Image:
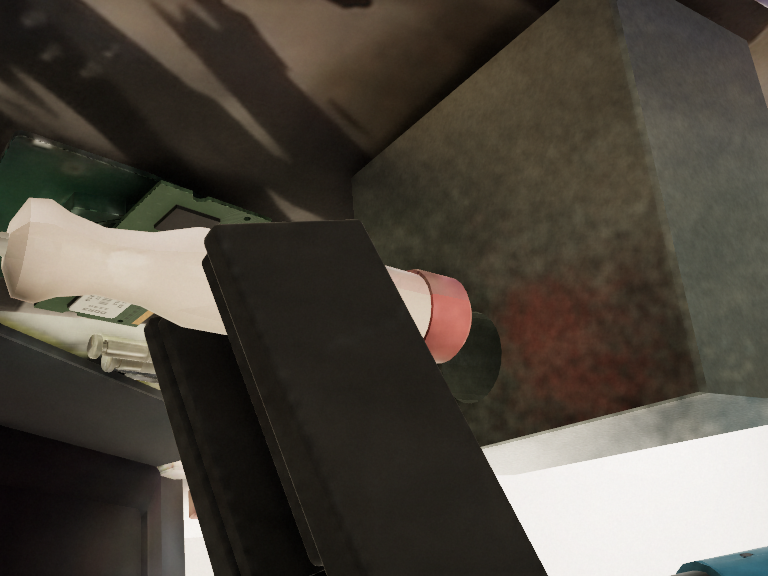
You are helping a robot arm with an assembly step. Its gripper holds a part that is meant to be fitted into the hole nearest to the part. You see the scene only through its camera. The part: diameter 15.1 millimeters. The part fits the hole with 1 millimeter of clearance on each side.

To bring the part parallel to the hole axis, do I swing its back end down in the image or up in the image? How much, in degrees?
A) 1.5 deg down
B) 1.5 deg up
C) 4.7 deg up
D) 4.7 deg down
A

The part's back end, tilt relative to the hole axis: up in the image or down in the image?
up

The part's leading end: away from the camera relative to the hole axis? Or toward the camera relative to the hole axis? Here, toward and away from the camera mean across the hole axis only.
toward

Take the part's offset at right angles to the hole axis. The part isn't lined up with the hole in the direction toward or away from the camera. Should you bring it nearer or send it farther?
Farther
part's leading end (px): [448, 321]
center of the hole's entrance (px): [470, 357]
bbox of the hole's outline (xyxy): [441, 311, 501, 403]
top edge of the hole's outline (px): [475, 311]
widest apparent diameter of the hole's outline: 92 px
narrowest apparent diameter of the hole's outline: 60 px
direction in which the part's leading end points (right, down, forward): [0.83, 0.16, 0.53]

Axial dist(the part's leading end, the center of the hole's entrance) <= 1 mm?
no
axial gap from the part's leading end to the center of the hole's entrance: 11.6 mm
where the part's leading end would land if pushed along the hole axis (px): [499, 328]
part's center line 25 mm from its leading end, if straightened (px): [321, 303]
